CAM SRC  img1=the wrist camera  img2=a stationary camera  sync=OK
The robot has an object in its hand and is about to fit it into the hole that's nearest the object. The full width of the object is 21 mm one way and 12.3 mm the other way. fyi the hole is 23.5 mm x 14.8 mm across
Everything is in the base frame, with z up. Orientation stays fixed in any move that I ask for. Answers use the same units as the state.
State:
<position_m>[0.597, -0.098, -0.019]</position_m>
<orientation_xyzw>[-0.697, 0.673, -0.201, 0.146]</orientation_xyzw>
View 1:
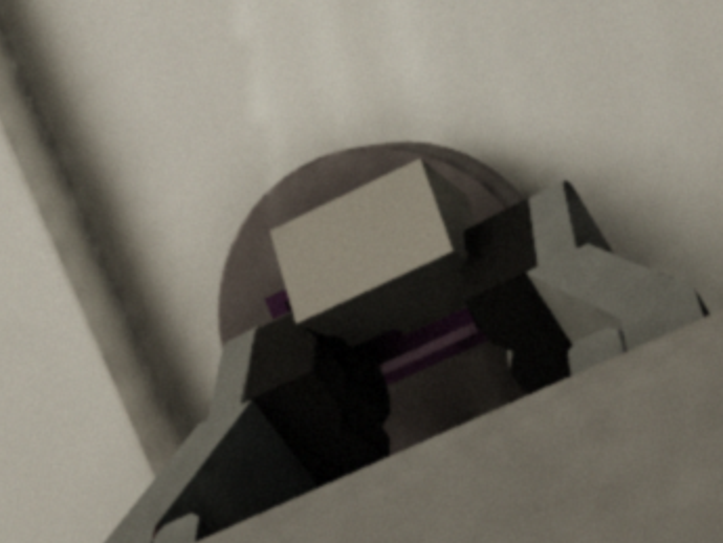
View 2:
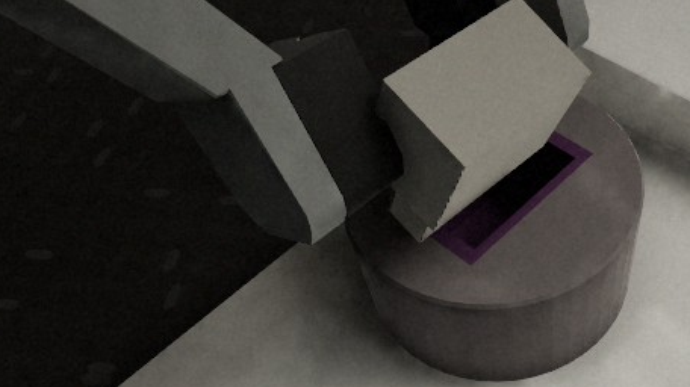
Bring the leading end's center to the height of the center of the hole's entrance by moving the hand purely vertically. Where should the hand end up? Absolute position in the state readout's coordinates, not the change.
[0.597, -0.098, -0.026]
